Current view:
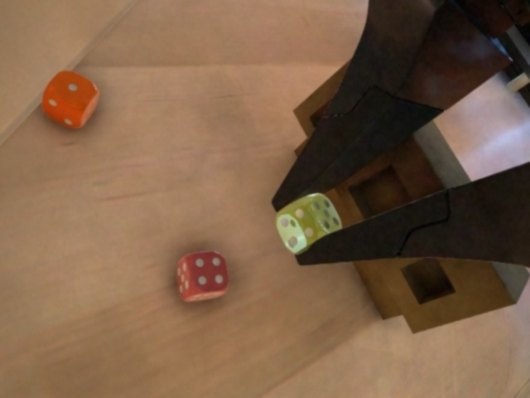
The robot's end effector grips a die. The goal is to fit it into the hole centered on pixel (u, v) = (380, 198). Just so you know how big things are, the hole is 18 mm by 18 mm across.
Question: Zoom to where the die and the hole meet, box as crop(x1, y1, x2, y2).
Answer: crop(250, 80, 480, 310)
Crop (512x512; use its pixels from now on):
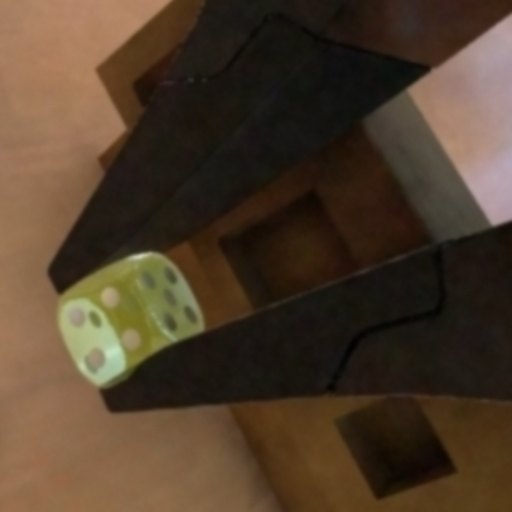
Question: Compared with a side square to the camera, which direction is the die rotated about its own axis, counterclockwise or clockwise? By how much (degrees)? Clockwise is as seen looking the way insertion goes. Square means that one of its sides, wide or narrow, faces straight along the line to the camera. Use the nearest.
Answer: 11° counterclockwise
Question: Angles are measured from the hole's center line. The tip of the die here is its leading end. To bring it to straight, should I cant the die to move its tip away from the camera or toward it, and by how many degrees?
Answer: Tip toward the camera, 5°
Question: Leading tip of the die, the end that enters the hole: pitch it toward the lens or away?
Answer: Toward the lens
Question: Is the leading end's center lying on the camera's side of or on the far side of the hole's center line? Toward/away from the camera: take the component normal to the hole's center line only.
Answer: far side
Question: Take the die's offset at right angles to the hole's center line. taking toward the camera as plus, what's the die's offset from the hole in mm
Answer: -13 mm
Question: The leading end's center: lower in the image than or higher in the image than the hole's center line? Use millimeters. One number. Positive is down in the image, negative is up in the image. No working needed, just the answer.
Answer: 1
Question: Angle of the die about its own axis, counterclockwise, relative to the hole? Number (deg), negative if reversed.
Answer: -1
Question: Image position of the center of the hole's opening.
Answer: (289, 263)
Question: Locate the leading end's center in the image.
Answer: (154, 313)
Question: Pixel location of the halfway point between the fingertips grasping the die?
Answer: (104, 338)
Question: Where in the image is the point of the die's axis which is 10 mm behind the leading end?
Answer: (118, 323)
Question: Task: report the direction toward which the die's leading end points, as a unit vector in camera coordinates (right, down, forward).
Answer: [0.59, -0.10, 0.80]
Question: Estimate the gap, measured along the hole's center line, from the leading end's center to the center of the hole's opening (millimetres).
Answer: 19
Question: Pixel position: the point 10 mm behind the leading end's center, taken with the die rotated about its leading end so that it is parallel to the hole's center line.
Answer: (114, 325)
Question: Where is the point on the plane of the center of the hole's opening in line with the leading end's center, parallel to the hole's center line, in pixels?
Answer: (220, 292)
